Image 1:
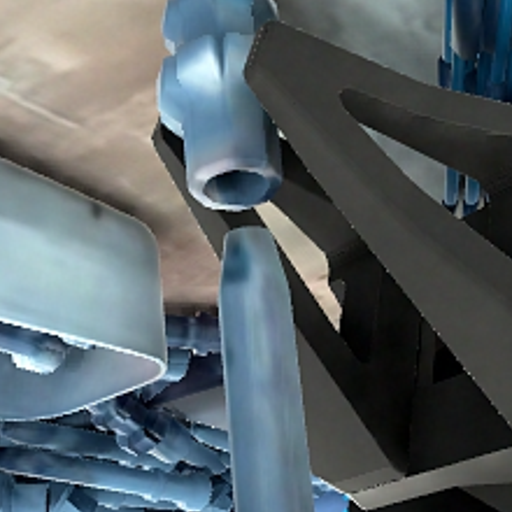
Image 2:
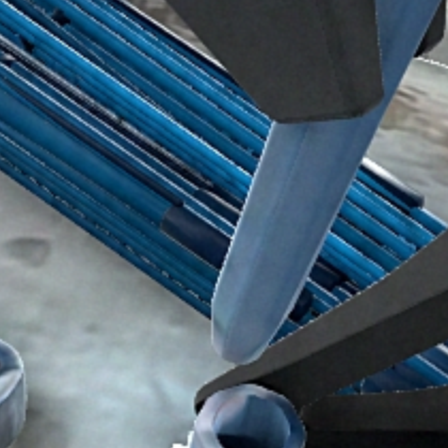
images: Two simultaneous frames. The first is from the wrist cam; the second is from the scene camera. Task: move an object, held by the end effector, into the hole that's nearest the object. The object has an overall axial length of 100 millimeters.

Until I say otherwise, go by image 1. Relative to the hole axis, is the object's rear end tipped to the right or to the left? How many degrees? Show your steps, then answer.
Leading end at (247, 234)
30 mm back along its center line: (268, 440)
If it were straight, that would be at (269, 434)
The difference has a component of 2.1 px to the left
At about 7.47 px/mm, that's 2.1 / 7.47 = 0.3 mm
Its rear end leans asin(0.3 / 30) = 1° that way, so its leading end points to the right
Answer: Left, 1°
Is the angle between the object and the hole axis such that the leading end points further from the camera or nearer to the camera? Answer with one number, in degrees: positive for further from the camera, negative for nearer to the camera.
-8
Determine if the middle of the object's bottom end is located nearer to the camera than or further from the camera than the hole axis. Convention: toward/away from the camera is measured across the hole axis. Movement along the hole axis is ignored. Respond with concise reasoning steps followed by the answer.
Image 1: leading end at (247, 234), hole at (236, 187)
Image 2: leading end at (237, 342), hole at (251, 427)
Let g be the gap along the axis, d the offset away from image 1's camera, and s the offset to the right in image 1
s ≈ 1.0 mm
In image 1 it looks 6.9 mm out along the axis: 0.86 g + 0.52 d = 6.9
In image 2 it looks 10.3 mm out along the axis: 0.59 g - 0.47 d + 0.66 s = 10.3
Solving: g = 11.6 mm, d = -5.9 mm
Answer: Nearer
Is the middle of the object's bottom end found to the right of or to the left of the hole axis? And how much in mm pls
Right, 1.0 mm
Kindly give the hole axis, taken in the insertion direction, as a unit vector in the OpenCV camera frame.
[-0.12, -0.90, 0.42]
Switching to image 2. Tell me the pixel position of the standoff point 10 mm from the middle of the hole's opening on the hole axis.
(261, 382)
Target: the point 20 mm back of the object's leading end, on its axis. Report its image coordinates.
(274, 252)
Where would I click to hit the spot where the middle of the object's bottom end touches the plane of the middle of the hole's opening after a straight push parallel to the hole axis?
(226, 395)
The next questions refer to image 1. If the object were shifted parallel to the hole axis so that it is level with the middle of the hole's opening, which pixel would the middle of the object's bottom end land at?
(240, 167)
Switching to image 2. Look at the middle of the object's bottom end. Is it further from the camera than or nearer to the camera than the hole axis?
Further
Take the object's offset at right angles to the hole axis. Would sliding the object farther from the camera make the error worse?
Yes
